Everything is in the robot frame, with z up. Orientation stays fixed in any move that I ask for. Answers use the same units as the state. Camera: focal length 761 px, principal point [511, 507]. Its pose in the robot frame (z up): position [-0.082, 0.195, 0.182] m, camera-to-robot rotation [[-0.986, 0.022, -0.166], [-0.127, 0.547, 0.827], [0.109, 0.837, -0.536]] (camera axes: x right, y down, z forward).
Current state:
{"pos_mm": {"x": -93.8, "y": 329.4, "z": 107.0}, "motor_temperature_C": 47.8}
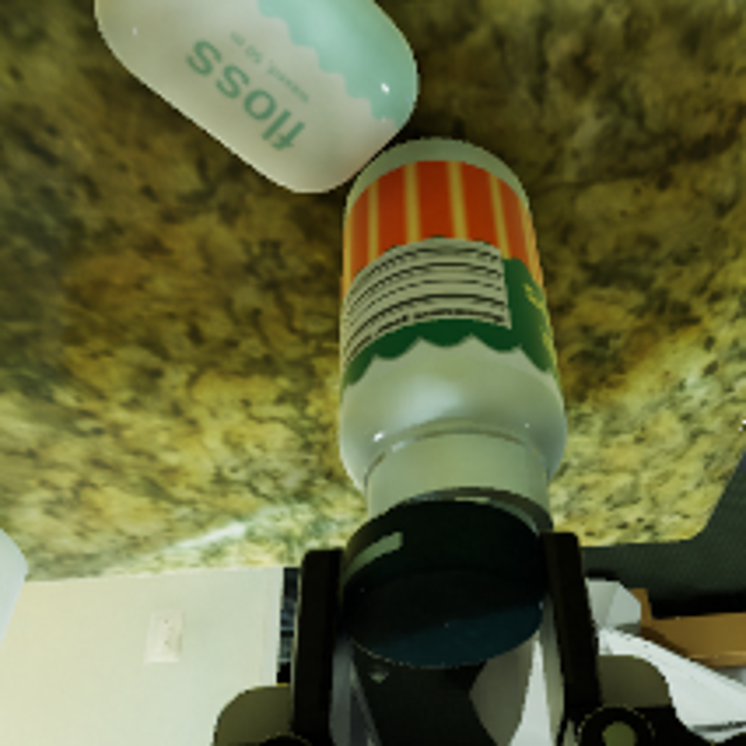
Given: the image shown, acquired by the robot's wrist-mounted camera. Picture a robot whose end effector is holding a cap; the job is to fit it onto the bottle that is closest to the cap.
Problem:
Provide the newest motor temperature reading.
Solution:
47.8 C
